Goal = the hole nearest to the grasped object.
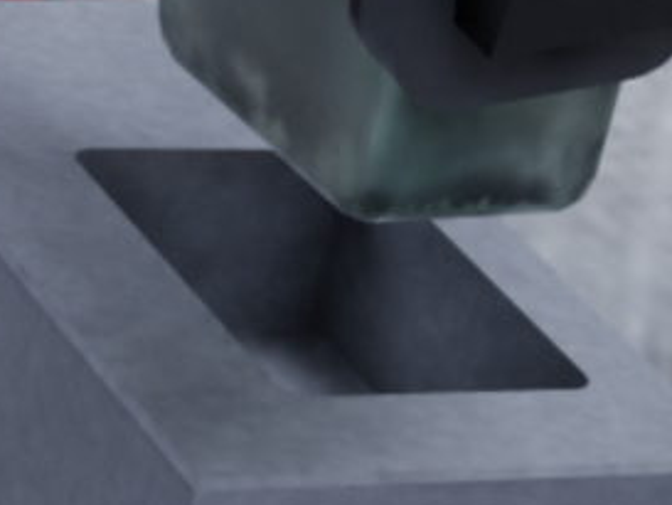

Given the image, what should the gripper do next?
Twist the grasped object 4.9 deg clockwise, as seen from its rear end. Then slide it straight in.
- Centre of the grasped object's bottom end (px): (360, 134)
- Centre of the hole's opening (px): (325, 265)
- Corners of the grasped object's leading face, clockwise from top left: (145, 46), (362, 40), (581, 224), (357, 237)
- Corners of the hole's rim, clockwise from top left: (65, 148), (359, 149), (599, 388), (287, 397)
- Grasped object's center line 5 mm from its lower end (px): (376, 68)
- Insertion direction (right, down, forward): [-0.22, 0.89, 0.41]
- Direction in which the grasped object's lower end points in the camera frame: [-0.22, 0.88, 0.42]

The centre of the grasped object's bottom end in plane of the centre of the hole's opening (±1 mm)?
No
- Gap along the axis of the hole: 10.3 mm
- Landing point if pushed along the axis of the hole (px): (327, 267)
